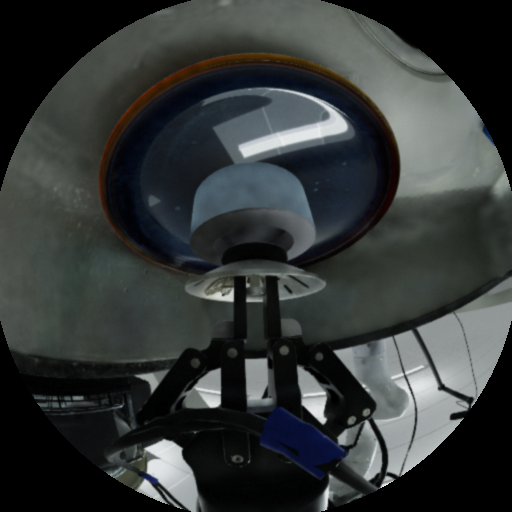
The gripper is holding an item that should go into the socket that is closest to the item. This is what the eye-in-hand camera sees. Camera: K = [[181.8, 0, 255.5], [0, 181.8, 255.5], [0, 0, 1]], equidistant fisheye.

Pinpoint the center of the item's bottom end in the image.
(254, 252)
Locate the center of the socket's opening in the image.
(253, 247)
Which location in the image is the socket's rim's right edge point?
(293, 244)
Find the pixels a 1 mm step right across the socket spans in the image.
1.6
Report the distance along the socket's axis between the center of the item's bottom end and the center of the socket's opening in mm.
2 mm
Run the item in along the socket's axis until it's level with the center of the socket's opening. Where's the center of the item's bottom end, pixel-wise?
(253, 249)
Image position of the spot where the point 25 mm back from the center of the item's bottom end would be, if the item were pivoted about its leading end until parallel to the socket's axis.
(257, 290)
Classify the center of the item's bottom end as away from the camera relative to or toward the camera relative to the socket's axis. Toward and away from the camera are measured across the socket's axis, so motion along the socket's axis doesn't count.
away
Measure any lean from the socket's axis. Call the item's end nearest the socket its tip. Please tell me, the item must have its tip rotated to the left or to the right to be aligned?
To the left.
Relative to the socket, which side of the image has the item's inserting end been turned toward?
Right
